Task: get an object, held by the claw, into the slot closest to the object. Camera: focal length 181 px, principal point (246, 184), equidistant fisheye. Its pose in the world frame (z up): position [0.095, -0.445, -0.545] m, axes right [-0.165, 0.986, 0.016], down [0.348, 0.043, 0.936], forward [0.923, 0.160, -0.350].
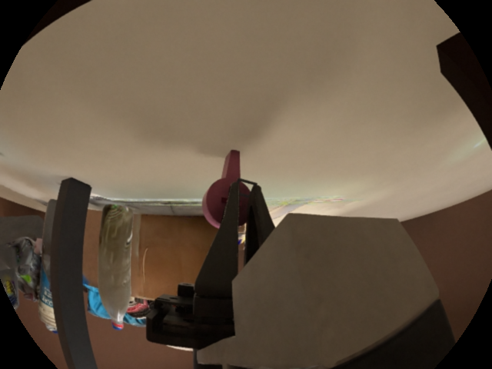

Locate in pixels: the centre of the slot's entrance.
(231, 201)

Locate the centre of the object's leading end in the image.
(241, 195)

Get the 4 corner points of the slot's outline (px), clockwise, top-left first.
(221, 197), (241, 200), (241, 206), (221, 202)

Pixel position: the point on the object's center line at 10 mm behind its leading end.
(244, 188)

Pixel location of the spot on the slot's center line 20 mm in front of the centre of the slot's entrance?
(241, 195)

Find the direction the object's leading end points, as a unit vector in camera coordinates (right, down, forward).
[-0.23, 0.57, 0.79]

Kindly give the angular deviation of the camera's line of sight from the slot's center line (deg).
26

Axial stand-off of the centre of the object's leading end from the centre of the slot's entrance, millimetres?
11.1 mm

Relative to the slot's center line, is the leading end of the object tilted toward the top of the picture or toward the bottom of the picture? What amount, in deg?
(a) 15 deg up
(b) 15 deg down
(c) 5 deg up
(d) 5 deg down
b

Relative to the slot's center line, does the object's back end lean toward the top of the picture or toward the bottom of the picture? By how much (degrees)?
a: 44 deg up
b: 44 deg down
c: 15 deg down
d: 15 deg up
d

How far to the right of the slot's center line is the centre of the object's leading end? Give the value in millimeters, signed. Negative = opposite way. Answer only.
4.1

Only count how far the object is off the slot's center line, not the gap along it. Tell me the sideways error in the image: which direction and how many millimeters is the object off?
Right, 4.1 mm

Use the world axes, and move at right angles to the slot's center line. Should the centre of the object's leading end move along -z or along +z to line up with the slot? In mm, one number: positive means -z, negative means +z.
-2.7

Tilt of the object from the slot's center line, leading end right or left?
Right

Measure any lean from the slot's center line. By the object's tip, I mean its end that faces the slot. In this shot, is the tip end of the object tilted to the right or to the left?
It's tilted to the right.

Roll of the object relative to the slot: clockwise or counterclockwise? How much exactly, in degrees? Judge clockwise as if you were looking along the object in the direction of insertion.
12 deg clockwise

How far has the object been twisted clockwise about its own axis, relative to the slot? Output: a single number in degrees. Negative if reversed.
12

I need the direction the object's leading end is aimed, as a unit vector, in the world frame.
[0.96, -0.08, 0.26]

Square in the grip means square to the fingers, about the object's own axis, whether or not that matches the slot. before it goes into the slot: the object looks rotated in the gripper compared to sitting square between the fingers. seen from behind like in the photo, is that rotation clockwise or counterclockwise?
clockwise

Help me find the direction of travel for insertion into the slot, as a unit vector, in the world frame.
[0.96, -0.28, 0.00]

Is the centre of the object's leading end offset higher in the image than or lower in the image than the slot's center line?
Higher

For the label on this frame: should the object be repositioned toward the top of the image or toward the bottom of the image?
Bottom

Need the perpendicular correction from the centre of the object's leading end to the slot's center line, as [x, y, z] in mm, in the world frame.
[-1.1, -3.9, 2.7]

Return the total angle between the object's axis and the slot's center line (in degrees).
19
